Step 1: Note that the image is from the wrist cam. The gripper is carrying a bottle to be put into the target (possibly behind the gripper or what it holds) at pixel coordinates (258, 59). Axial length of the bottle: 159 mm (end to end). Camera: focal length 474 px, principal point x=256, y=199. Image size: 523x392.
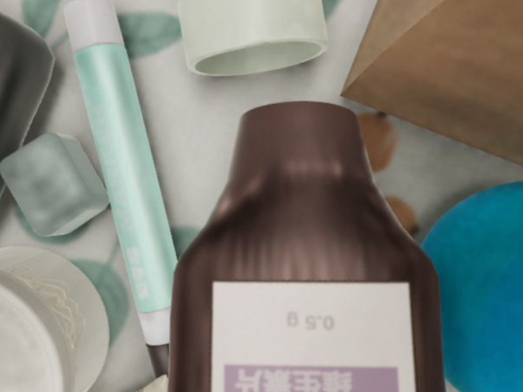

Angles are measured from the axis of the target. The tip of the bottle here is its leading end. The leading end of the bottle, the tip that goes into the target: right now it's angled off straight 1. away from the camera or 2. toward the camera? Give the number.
1
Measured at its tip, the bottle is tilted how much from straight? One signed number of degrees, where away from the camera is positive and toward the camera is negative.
+16°
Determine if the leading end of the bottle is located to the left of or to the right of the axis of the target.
Right
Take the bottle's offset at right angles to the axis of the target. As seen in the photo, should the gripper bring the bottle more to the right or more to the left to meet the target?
It should bring it more to the left.
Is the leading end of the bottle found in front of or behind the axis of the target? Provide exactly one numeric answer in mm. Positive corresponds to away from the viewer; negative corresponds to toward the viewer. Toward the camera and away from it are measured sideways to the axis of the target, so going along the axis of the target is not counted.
-5
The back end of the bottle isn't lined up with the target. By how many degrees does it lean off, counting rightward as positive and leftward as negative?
-8°
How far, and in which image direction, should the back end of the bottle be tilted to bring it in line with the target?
8° to the right
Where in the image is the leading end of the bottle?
x=297, y=123
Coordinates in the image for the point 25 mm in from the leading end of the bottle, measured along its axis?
x=297, y=214
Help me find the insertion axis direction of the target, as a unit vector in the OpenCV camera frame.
[-0.14, -0.99, -0.08]
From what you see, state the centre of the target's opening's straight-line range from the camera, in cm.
13.8 cm
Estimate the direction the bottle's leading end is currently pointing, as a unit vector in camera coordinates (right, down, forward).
[0.02, -0.98, 0.19]
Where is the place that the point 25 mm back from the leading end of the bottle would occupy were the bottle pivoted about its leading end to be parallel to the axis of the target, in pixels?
x=309, y=214
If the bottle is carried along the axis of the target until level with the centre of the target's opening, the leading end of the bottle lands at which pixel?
x=287, y=50
